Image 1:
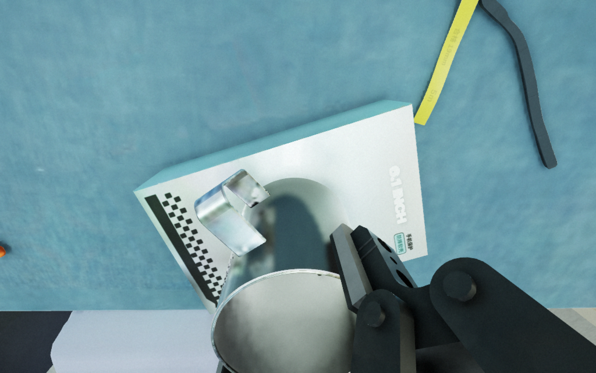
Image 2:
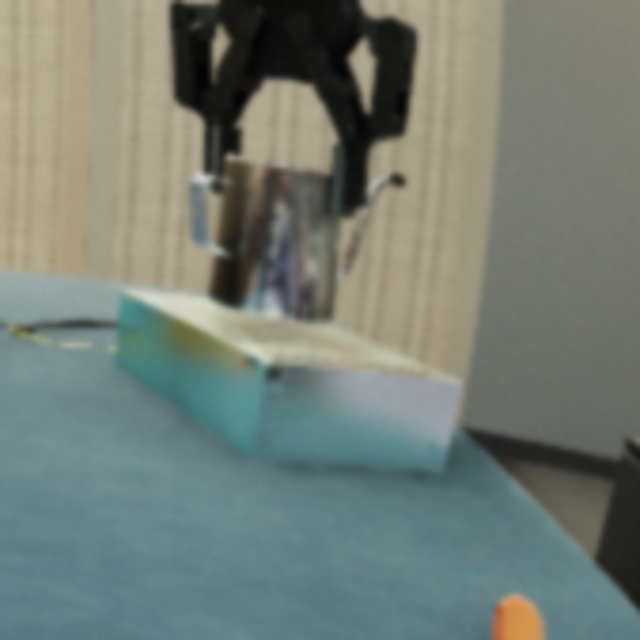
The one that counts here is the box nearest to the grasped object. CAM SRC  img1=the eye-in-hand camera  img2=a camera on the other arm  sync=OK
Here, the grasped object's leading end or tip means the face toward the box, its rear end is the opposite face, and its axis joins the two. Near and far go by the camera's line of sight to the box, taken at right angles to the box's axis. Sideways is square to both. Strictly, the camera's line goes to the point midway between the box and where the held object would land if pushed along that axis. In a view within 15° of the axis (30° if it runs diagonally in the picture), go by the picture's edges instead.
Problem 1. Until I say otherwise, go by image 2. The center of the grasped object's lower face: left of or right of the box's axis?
Left
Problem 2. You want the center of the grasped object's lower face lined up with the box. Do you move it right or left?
Right
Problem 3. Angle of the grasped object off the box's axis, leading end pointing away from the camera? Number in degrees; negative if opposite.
0.6
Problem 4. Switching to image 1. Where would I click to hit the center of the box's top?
(294, 226)
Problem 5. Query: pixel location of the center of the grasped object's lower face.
(294, 225)
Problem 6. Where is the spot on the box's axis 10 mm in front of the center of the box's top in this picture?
(295, 234)
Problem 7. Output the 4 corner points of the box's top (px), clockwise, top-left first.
(130, 191), (413, 102), (429, 255), (209, 315)
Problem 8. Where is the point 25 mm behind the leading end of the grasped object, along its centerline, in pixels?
(295, 248)
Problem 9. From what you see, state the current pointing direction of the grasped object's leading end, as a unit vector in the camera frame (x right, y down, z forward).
[-0.04, -0.39, 0.92]
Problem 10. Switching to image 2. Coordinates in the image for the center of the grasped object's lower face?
(270, 309)
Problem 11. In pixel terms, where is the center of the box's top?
(279, 329)
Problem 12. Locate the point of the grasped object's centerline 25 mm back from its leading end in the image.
(275, 264)
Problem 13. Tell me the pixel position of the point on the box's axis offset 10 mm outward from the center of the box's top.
(281, 310)
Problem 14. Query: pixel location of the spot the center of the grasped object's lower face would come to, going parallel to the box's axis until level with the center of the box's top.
(268, 327)
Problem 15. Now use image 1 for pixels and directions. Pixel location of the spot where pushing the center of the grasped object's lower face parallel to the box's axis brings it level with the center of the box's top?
(293, 218)
